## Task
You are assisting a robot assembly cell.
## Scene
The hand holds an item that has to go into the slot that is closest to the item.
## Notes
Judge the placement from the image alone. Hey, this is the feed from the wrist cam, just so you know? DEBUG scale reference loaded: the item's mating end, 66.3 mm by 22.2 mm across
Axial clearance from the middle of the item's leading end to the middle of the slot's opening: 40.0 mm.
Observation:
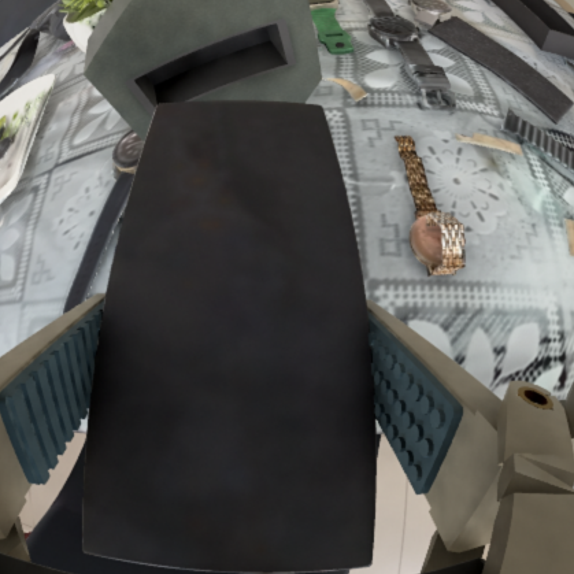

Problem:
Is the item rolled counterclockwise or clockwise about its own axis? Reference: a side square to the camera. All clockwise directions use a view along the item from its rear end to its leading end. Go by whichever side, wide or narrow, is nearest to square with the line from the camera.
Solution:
Counterclockwise
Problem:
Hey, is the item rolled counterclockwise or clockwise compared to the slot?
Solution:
Clockwise
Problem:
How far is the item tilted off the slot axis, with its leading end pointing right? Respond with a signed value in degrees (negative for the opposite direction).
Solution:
13.0
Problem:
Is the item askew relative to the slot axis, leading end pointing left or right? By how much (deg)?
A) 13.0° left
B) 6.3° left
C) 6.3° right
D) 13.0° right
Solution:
D
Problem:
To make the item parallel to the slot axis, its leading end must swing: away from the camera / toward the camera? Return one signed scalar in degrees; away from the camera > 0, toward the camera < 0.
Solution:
-10.6
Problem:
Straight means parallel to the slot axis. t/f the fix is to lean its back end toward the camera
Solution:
false
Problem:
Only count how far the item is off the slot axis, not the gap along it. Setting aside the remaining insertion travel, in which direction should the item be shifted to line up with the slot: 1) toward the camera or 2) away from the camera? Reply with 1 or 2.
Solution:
1
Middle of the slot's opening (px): (212, 67)
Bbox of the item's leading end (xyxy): [156, 103, 322, 144]
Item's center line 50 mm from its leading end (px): (235, 207)
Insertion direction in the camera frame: [-0.23, -0.95, 0.21]
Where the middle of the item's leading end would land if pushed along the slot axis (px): (219, 73)
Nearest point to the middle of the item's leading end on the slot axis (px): (232, 114)
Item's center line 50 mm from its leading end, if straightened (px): (274, 214)
